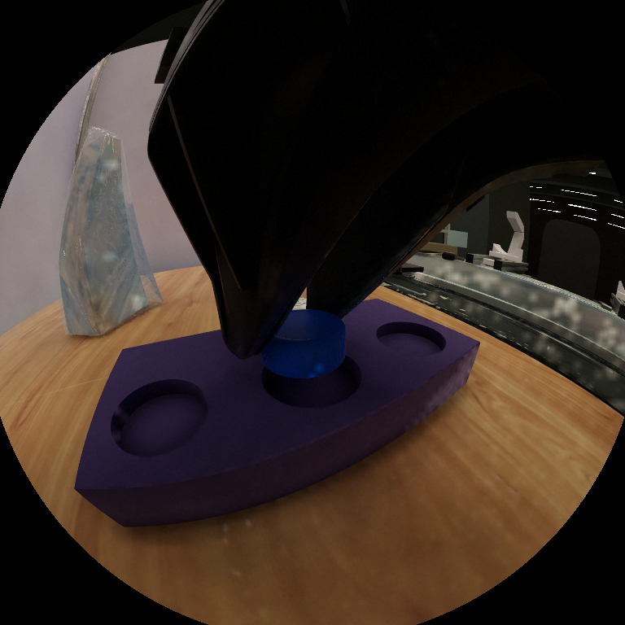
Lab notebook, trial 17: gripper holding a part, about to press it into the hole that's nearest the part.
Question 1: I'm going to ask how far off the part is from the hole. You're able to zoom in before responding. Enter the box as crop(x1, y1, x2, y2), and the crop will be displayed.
crop(140, 270, 350, 480)
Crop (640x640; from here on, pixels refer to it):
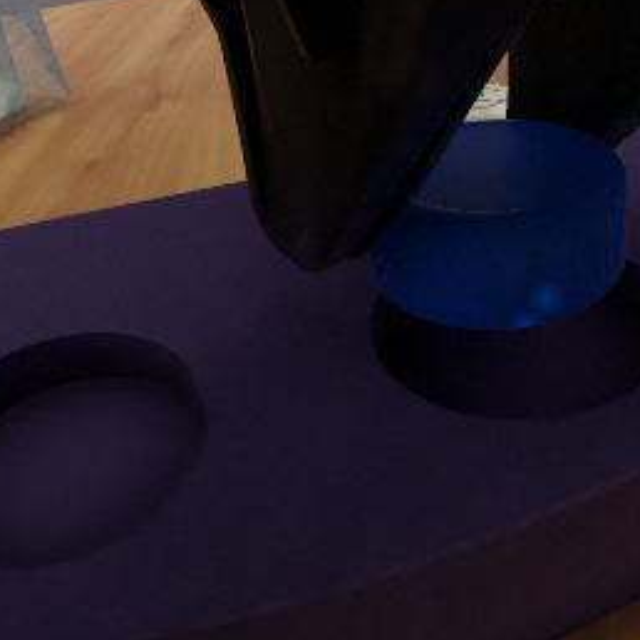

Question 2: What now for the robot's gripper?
Move the part 3 mm right and 4 mm closer to the camera. Then guide it straight in.

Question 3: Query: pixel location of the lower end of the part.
(497, 252)

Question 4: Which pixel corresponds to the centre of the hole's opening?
(522, 312)

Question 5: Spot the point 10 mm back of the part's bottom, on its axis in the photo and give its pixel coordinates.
(494, 177)

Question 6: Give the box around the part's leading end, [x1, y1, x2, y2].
[371, 196, 625, 330]

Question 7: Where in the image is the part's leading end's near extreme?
(497, 330)

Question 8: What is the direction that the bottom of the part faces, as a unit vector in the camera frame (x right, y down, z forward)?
[0.02, 0.93, 0.36]

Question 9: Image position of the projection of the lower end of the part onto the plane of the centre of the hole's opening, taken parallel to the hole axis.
(498, 293)
